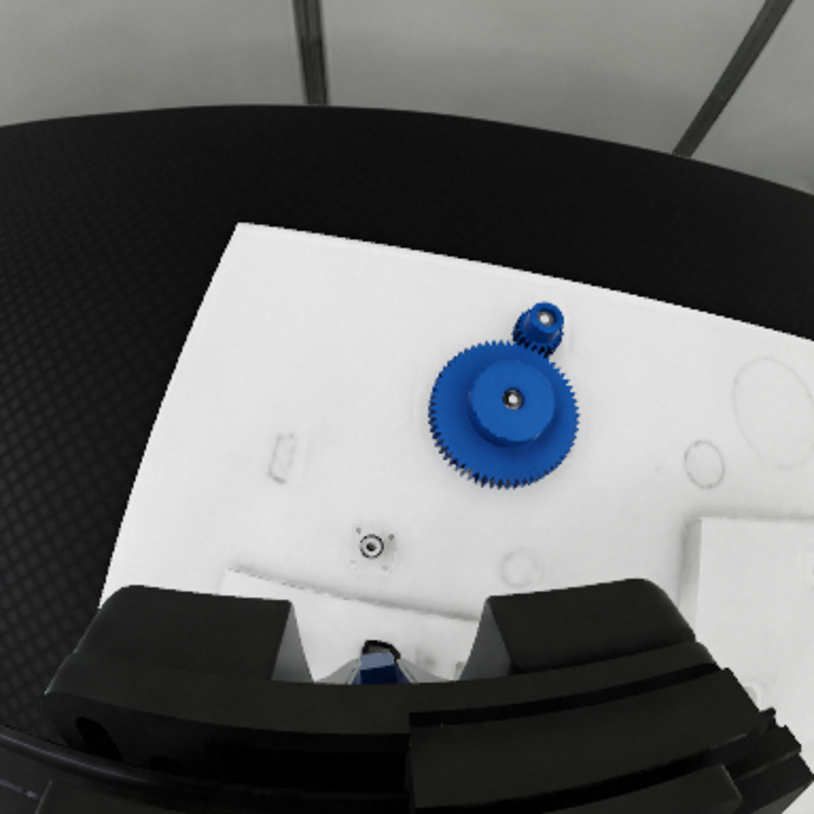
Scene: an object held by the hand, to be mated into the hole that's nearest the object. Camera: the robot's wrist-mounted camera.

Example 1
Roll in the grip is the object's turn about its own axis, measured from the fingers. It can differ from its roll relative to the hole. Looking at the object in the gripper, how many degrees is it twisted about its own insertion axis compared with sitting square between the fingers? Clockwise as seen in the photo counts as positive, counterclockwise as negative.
-10°

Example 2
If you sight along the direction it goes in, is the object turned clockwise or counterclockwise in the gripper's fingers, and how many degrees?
Counterclockwise, 10 degrees

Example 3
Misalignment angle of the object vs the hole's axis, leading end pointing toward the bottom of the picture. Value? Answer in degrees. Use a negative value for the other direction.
-7

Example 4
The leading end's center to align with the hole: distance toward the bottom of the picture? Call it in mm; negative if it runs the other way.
0.0

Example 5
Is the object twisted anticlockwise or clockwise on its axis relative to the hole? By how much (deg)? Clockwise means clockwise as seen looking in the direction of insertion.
anticlockwise, 22 deg
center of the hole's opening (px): x=378, y=672
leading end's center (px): x=379, y=676
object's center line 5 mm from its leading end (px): x=379, y=680
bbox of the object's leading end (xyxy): [361, 652, 395, 700]
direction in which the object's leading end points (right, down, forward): [-0.05, 0.36, 0.93]

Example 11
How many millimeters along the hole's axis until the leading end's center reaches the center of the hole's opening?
Hard to tell when looking along the axis: roughly 3 to 24 mm. A side view would settle it.
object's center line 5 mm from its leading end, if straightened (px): x=379, y=678
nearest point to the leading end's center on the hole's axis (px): x=378, y=676
